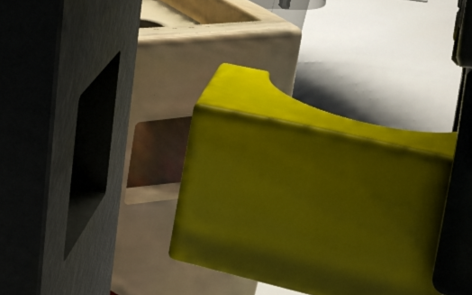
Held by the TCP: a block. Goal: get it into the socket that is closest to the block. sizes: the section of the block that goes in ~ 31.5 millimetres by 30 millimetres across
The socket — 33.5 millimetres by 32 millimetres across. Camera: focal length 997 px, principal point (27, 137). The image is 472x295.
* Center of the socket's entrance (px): (93, 152)
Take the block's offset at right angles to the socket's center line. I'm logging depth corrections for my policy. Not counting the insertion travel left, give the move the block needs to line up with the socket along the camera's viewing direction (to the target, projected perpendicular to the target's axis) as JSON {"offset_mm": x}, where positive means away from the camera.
{"offset_mm": -4}
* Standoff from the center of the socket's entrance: 19 mm
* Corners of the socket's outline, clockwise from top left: (120, 49), (105, 197), (63, 262), (78, 95)
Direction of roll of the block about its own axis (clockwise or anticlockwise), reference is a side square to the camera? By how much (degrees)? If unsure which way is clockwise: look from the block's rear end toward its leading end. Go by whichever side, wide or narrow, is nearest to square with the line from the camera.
Anticlockwise, 21 deg
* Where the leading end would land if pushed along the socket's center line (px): (99, 139)
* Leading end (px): (194, 156)
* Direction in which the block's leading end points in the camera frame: [-0.94, -0.21, 0.28]
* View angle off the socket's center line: 78 deg
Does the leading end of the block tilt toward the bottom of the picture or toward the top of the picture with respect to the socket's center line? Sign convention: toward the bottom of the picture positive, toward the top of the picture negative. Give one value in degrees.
-2
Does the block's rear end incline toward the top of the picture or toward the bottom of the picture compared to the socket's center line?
Down
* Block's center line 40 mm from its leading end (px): (409, 202)
